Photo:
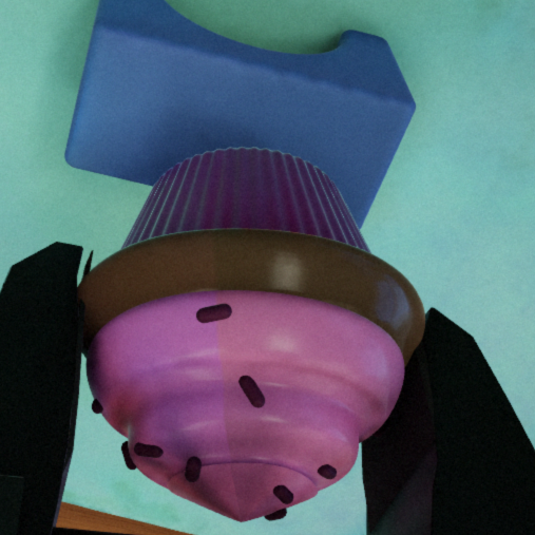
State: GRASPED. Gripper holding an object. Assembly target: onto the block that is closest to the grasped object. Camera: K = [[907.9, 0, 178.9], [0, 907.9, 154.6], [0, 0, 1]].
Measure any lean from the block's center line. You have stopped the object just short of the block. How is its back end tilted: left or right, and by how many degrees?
Left, 3°
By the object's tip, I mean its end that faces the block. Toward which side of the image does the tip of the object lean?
Right
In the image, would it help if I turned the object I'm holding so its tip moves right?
No
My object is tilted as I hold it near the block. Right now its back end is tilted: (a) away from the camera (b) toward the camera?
a
